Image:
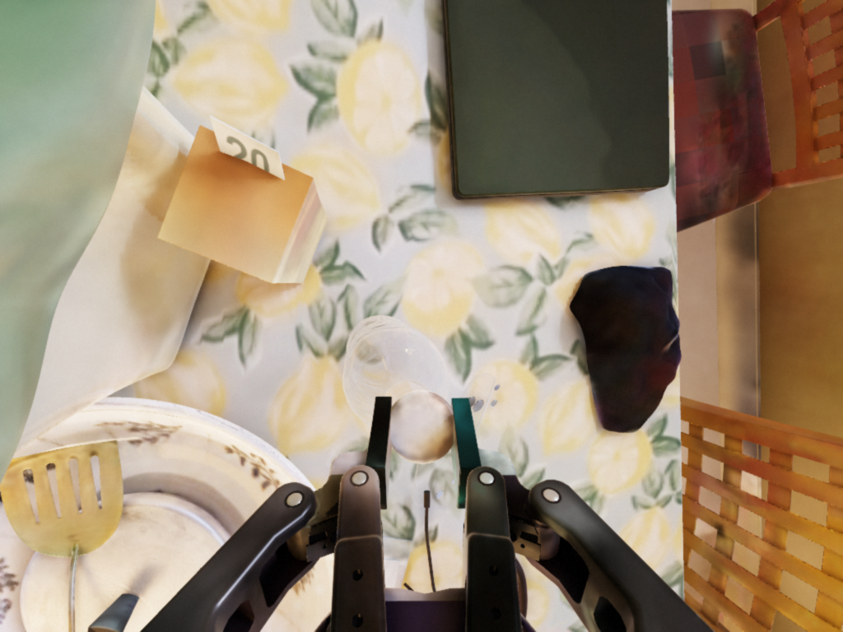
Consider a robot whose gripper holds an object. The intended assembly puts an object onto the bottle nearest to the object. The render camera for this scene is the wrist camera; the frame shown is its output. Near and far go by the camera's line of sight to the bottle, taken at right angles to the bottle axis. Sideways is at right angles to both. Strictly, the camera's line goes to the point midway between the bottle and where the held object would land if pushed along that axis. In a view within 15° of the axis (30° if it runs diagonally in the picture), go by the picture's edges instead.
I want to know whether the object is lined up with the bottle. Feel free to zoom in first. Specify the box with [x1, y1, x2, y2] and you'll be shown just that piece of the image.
[370, 360, 480, 470]
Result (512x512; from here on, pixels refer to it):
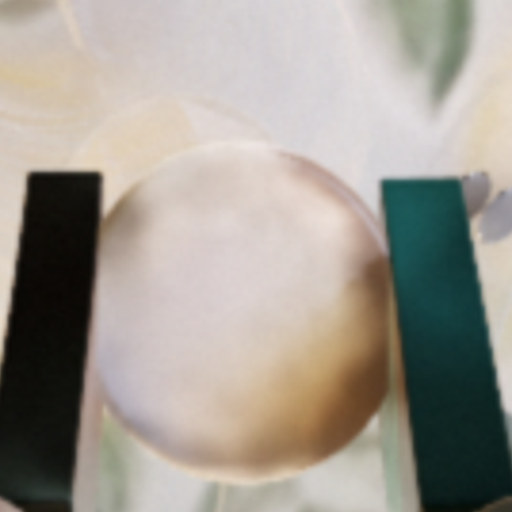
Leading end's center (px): [240, 294]
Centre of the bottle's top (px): [192, 245]
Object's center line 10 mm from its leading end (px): [242, 309]
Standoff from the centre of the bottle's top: 5.8 mm
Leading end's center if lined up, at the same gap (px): [202, 266]
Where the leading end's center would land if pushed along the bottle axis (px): [230, 273]
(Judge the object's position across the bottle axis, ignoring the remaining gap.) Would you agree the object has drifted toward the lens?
No
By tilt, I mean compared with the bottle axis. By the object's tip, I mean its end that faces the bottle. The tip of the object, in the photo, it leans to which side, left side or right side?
right
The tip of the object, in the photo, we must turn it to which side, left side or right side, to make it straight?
left
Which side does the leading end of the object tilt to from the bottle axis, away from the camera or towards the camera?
Away
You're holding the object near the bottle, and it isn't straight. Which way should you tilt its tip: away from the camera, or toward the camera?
toward
